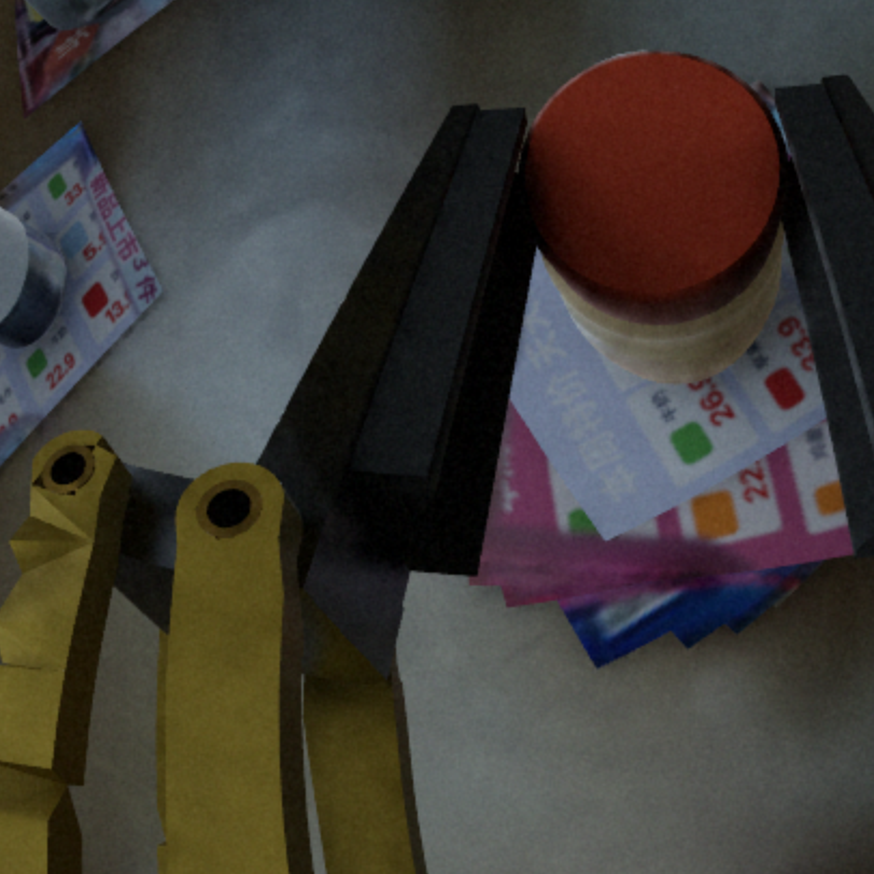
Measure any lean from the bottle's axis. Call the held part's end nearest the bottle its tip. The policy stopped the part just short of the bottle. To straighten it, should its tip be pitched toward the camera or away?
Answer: Its tip should be pitched toward the camera.
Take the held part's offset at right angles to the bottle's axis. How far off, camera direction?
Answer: 18.0 mm too close to the camera.
